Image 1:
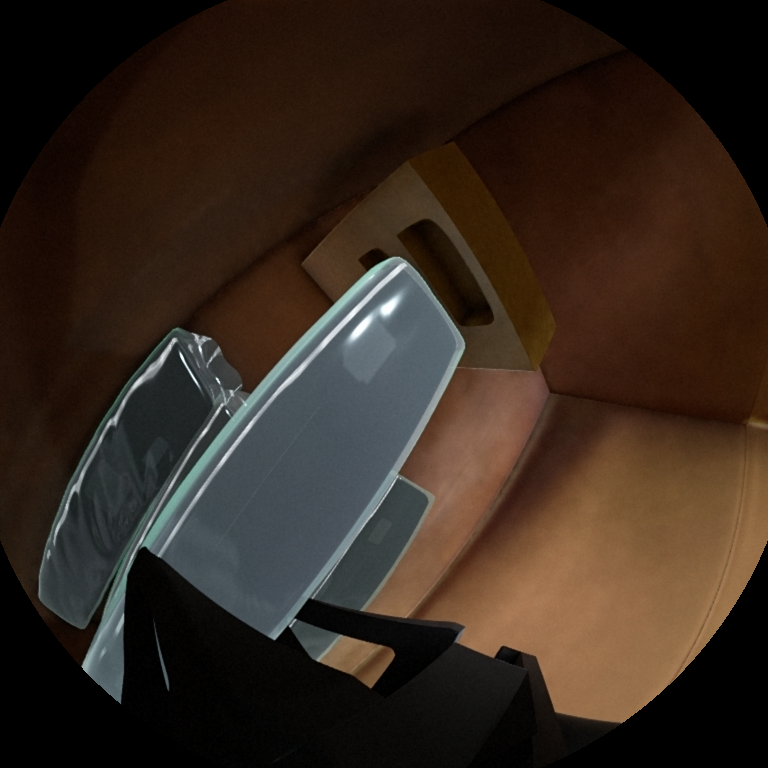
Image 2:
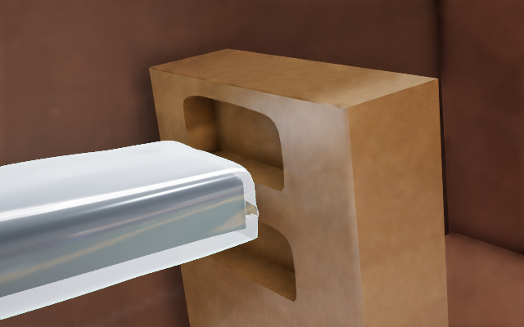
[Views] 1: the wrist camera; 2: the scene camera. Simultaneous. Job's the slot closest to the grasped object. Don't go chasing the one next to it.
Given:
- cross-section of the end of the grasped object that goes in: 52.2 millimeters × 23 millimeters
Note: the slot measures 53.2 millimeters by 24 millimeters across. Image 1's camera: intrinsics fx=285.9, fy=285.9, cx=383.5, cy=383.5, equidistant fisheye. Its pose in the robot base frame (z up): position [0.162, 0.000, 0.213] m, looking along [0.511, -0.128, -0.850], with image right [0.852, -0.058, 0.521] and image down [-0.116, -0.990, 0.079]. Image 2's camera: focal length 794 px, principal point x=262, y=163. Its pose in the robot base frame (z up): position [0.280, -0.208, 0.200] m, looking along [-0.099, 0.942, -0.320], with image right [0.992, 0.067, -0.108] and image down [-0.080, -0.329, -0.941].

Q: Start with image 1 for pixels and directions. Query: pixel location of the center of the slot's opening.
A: x=449, y=277
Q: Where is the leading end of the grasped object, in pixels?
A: x=423, y=308
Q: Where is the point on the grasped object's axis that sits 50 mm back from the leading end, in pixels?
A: x=351, y=400
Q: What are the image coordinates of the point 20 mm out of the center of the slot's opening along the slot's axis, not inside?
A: x=423, y=305
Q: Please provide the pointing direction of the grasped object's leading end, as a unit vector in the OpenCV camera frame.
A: [0.56, -0.75, 0.35]
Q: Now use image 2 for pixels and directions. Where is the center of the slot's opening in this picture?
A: x=229, y=138
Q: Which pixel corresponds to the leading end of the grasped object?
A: x=205, y=184
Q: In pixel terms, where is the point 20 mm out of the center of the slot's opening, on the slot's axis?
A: x=174, y=156
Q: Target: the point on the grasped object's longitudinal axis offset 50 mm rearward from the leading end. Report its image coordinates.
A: x=49, y=227
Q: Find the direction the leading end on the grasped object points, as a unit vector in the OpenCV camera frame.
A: [0.79, -0.21, 0.58]
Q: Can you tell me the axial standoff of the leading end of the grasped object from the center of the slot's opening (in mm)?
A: 13.5 mm
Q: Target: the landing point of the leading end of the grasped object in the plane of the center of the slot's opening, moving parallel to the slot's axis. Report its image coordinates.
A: x=242, y=171
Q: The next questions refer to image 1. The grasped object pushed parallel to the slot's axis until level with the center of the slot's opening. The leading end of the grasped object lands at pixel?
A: x=439, y=290
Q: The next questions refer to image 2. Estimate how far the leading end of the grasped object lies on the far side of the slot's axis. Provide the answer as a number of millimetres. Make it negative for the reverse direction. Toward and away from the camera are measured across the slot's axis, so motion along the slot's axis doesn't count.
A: -0.9
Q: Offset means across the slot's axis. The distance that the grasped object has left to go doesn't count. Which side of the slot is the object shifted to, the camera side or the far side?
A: The camera side, 0.9 mm.
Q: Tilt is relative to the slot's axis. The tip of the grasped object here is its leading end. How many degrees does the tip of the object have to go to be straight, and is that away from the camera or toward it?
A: 3°, toward the camera
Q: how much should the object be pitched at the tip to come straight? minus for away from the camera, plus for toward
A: +3°
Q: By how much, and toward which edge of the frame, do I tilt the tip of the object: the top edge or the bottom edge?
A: 3° toward the top edge
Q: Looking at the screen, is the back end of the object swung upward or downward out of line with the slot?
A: upward
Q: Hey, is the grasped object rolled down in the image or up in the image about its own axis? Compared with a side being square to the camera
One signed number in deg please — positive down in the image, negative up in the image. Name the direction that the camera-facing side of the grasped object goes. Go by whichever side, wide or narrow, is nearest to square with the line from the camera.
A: 21
